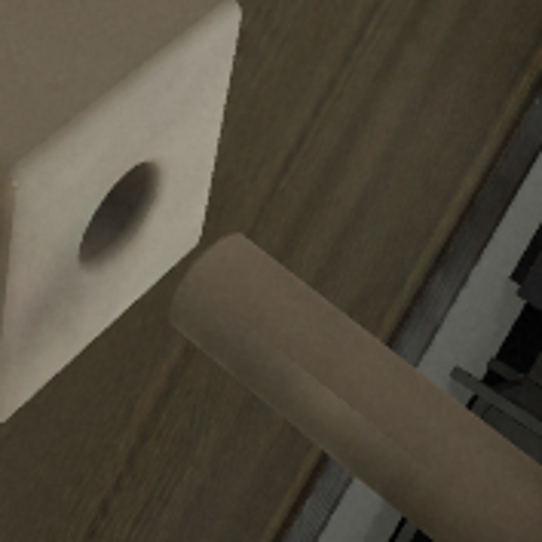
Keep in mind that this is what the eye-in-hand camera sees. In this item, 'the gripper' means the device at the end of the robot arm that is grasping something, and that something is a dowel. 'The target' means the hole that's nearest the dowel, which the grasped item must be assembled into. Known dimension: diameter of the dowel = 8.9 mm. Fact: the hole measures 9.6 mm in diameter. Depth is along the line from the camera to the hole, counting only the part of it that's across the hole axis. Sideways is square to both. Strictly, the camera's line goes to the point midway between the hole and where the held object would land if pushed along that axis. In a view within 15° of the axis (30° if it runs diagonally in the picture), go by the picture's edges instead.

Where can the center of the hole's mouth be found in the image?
(123, 218)
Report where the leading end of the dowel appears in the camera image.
(204, 277)
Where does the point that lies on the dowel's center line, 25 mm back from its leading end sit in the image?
(461, 482)
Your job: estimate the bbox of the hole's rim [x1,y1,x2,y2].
[82, 164, 162, 272]
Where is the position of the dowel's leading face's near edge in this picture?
(187, 266)
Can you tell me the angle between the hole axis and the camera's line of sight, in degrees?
68 degrees
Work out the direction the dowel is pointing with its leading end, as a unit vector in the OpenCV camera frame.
[-0.73, -0.52, 0.44]
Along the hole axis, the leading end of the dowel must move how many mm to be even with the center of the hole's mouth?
10 mm
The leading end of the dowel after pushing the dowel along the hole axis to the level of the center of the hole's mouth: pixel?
(108, 213)
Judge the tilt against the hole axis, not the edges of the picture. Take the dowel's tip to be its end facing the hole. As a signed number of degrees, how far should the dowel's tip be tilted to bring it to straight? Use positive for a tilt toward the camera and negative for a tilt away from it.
+2°
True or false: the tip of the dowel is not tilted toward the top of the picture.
False
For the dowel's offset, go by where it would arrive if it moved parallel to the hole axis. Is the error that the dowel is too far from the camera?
No
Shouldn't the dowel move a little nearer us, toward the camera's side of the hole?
No
